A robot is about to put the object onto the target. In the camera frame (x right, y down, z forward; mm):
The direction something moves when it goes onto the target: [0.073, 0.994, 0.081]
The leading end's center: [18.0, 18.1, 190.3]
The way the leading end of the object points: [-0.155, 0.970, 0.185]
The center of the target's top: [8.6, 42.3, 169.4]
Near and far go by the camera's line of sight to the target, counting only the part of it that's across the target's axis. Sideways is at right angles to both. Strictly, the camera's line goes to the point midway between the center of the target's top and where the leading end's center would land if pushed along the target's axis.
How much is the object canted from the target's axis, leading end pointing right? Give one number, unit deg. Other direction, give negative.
-13

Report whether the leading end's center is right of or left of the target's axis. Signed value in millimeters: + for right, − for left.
9.6

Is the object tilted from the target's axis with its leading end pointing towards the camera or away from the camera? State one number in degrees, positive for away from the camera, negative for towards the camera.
5

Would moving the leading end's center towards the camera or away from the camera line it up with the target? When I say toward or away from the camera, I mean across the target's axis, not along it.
towards
